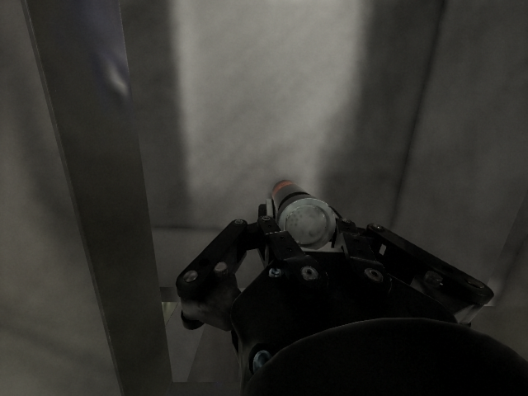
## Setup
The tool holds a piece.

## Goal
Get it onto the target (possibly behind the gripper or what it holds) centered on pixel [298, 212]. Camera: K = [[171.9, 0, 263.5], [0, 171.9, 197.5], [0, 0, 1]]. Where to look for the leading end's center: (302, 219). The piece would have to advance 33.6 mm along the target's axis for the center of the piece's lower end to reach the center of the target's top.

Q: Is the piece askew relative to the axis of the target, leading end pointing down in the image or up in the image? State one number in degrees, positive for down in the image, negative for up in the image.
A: 0
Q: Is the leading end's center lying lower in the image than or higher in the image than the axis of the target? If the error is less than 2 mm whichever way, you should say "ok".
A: Higher
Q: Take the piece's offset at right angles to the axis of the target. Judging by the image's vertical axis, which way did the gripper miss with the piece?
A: Up
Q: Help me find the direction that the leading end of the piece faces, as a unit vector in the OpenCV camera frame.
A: [-0.02, -0.25, 0.97]
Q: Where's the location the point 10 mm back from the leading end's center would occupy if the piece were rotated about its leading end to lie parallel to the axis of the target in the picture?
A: (305, 225)
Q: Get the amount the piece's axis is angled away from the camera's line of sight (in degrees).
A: 25°
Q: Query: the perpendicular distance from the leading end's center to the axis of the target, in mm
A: 7.0 mm
